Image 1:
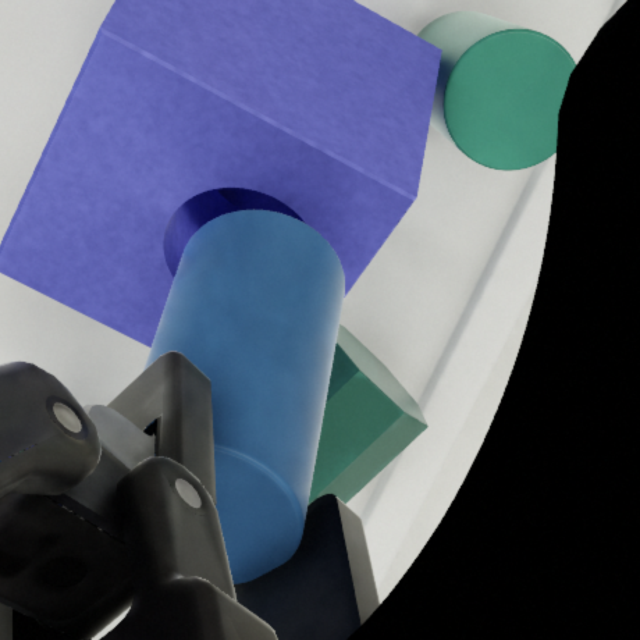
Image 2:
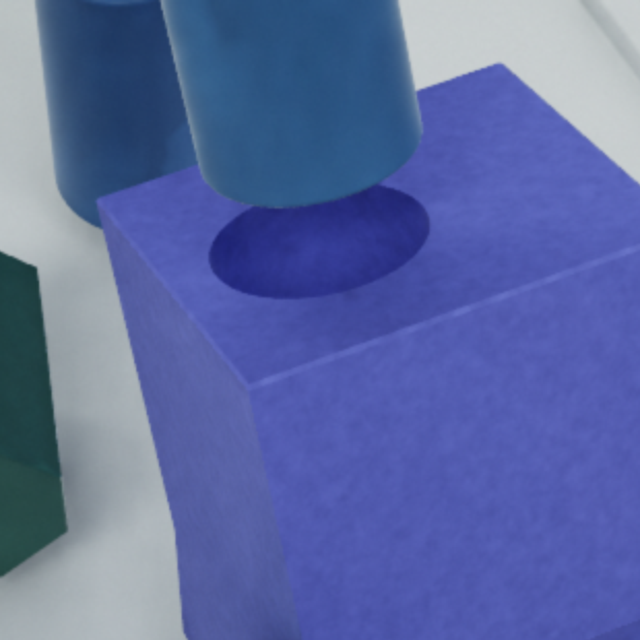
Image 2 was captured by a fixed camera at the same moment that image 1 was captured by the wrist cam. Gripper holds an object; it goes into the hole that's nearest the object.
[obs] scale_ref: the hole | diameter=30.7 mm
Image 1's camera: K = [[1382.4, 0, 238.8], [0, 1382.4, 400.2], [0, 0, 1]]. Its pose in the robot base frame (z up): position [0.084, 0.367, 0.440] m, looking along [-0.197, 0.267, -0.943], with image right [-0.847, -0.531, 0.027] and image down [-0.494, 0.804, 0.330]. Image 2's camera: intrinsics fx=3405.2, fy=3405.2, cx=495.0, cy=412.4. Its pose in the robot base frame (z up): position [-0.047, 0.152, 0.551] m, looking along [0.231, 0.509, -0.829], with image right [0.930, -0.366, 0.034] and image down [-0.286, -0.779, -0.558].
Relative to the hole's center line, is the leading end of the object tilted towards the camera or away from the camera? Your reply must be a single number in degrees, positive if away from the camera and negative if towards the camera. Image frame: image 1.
1
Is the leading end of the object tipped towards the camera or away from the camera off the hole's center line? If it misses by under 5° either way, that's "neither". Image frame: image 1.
neither
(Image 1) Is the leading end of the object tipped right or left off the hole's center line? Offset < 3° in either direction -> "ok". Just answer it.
ok
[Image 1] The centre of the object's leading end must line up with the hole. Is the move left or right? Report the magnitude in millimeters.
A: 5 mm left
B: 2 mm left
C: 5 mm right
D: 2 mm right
A
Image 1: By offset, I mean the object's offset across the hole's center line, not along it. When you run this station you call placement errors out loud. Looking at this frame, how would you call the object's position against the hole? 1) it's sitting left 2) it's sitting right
2
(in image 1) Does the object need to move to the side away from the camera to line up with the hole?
Yes
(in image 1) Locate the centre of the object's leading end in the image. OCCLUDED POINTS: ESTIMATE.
(262, 278)
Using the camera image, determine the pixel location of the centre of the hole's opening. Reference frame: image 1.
(240, 255)
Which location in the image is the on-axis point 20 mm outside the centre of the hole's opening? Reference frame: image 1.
(220, 318)
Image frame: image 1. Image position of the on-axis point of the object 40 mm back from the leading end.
(224, 428)
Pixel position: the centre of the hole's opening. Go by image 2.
(319, 239)
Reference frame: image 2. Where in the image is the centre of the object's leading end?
(311, 150)
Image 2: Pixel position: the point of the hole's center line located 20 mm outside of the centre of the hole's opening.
(293, 110)
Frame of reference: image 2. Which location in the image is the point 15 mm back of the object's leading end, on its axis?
(290, 49)
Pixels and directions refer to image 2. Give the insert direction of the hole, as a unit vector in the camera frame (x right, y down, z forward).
[0.14, 0.83, 0.54]
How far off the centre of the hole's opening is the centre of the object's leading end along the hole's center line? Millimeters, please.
20 mm
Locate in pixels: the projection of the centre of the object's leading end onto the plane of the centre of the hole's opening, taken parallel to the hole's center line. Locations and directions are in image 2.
(338, 284)
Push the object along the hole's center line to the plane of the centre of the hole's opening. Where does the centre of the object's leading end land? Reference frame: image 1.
(281, 214)
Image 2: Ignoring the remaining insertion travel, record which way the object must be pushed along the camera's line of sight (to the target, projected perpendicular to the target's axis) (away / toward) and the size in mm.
Away, 13 mm
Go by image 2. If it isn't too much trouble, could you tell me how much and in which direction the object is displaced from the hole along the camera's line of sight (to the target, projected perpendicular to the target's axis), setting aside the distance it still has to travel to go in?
13 mm toward the camera
